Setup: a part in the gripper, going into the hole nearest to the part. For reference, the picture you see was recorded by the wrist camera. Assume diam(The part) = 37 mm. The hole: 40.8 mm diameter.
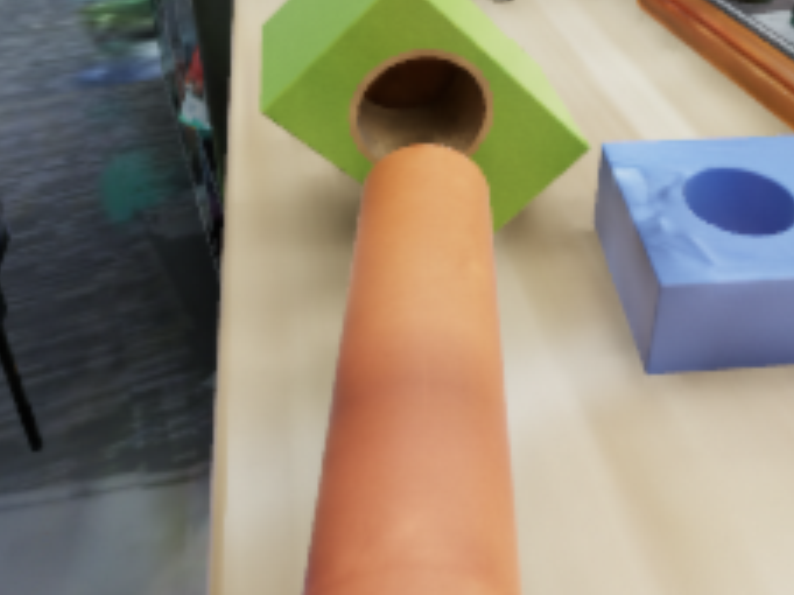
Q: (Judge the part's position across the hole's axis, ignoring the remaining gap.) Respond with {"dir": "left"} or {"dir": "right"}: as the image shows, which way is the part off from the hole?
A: {"dir": "left"}
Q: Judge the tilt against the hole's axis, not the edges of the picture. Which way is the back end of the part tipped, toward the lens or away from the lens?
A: Toward the lens
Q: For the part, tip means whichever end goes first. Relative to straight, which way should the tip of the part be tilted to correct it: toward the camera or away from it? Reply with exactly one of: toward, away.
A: toward
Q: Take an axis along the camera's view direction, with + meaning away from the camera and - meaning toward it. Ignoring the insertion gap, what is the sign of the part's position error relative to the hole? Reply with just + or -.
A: +
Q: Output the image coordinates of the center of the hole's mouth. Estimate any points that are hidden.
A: [422, 115]
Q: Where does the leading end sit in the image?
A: [426, 197]
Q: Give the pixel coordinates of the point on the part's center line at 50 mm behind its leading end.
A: [421, 322]
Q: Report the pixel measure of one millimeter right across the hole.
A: 3.2
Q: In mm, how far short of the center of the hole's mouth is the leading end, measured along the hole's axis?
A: 26.3 mm
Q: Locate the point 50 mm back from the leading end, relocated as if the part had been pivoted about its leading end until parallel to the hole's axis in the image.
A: [460, 319]
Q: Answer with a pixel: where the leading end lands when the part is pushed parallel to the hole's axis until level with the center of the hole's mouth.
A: [412, 148]
